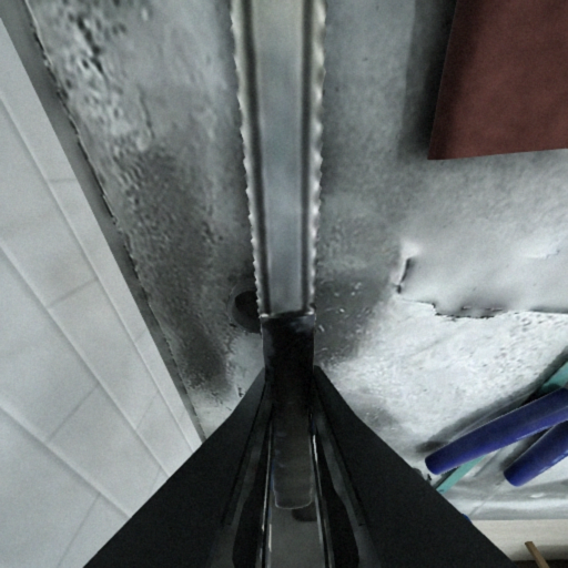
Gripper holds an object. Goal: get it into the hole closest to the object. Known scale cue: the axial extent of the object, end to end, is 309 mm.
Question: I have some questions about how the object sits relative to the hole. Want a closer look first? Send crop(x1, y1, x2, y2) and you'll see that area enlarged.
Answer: crop(220, 430, 350, 560)
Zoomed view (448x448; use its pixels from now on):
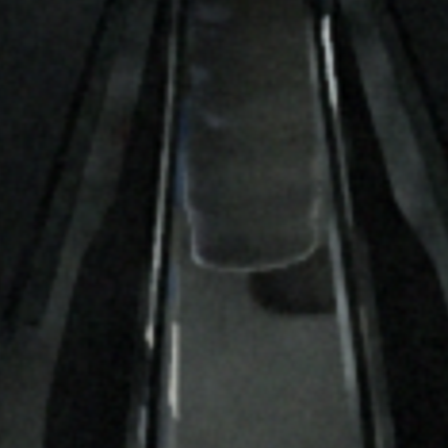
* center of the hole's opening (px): (316, 268)
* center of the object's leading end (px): (254, 251)
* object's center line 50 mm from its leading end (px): (248, 77)
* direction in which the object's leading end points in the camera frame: [0.03, 0.91, 0.41]
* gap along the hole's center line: 19.2 mm
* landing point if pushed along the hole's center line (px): (253, 293)
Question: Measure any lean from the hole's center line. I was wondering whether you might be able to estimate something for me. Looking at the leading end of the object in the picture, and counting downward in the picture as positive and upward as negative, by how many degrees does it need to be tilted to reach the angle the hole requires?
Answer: -4°
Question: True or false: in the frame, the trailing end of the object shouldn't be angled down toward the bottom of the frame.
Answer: False
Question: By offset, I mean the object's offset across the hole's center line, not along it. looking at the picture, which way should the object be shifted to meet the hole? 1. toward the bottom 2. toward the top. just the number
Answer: 2
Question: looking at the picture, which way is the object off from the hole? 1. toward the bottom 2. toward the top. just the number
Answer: 1
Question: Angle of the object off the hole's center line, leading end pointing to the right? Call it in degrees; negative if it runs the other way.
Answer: +1
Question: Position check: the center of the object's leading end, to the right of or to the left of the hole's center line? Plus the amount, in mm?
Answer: left, 11.7 mm
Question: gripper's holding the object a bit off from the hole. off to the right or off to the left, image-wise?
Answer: to the left
